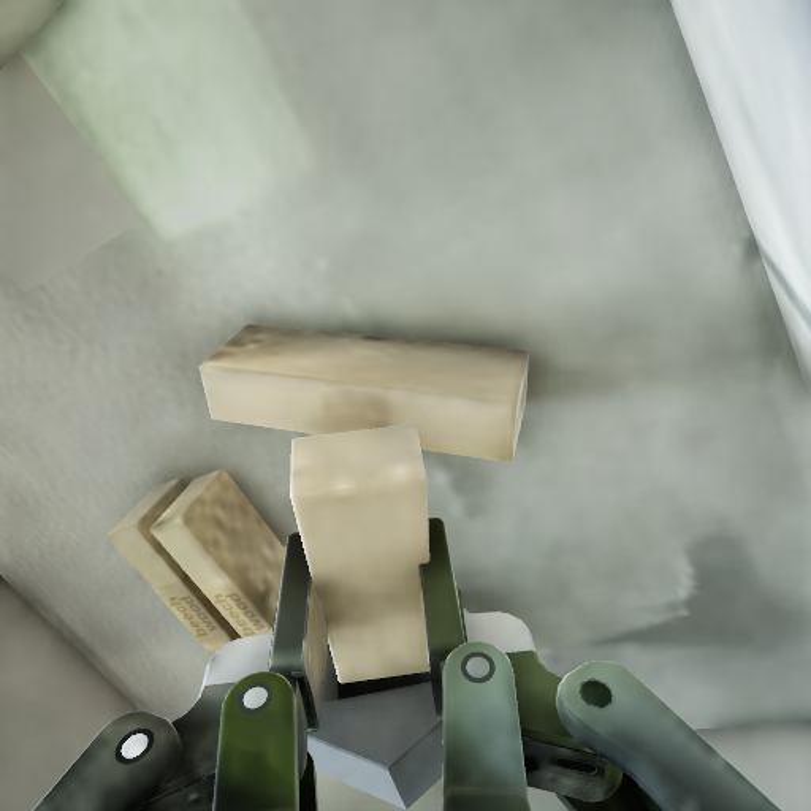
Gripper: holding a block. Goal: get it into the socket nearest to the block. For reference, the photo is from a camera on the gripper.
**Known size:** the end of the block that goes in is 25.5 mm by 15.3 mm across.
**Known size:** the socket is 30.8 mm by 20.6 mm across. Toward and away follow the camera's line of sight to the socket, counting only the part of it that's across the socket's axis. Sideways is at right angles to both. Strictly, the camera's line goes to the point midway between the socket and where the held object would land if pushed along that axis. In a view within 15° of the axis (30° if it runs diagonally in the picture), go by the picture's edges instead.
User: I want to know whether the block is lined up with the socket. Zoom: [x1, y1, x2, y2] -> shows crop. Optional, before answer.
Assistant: [200, 430, 560, 790]
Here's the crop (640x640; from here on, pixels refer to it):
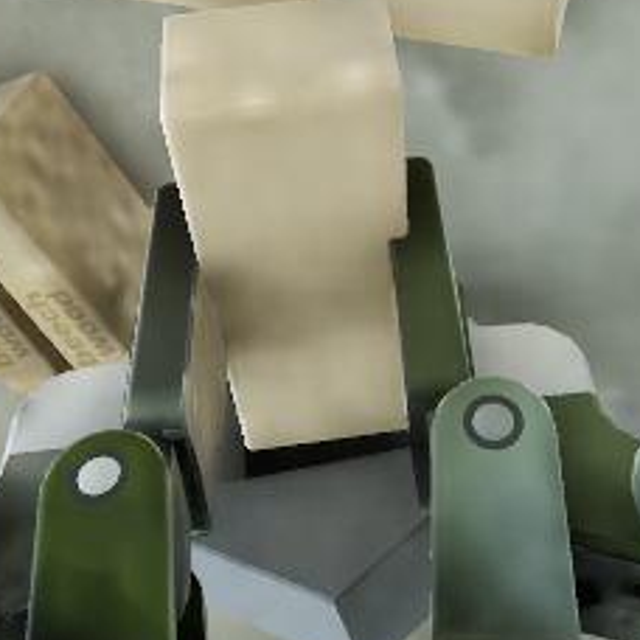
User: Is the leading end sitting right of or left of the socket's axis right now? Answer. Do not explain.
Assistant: right
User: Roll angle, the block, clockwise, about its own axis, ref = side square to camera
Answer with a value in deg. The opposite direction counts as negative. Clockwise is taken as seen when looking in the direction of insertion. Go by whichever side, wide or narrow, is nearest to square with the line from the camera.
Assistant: +6
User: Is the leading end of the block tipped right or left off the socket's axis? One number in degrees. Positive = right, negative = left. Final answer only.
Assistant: -4
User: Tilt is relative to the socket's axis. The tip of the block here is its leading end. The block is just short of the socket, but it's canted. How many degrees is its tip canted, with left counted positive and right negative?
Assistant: +4°
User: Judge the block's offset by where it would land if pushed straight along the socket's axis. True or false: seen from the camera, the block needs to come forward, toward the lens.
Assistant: False
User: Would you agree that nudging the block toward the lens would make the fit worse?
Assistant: Yes
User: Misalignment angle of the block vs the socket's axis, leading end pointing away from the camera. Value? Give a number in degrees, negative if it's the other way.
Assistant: +2
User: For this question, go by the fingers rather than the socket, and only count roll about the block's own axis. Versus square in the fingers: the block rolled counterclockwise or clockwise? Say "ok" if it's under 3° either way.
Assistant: ok
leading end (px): (327, 392)
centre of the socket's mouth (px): (314, 398)
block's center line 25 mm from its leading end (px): (309, 304)
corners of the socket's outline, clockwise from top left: (213, 355), (402, 318), (423, 444), (217, 485)
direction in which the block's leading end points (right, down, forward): [0.07, 0.74, 0.67]
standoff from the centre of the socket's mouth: 2 mm
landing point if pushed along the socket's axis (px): (329, 399)
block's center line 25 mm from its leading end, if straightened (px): (295, 303)
